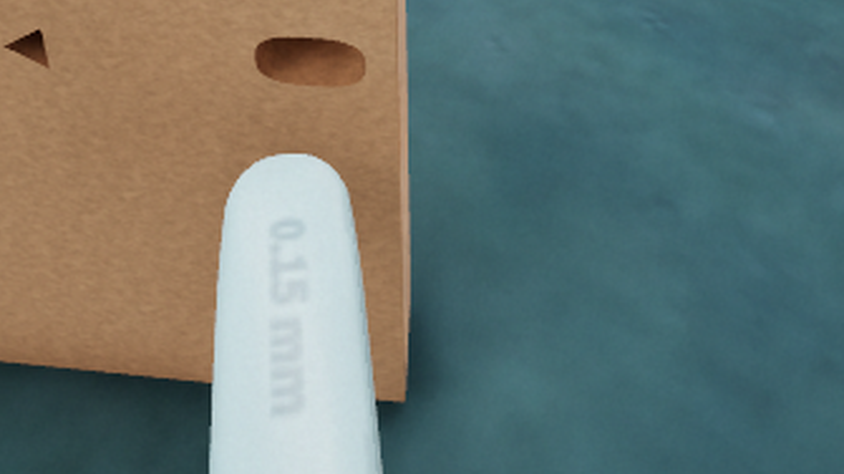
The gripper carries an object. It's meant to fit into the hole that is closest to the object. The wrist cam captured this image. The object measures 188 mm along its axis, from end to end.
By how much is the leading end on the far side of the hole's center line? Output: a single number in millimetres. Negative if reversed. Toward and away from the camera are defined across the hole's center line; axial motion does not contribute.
1
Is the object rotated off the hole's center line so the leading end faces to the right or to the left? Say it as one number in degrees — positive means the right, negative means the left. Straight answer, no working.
-10
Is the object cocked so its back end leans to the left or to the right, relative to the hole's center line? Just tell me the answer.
right
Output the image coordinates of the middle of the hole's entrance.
(310, 62)
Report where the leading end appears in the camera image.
(287, 157)
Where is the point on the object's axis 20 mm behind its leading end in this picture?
(288, 318)
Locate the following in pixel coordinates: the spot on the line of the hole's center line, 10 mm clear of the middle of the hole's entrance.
(298, 116)
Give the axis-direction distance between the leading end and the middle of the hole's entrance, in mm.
16
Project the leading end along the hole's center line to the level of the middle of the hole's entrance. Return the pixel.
(307, 65)
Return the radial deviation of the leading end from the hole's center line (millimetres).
1
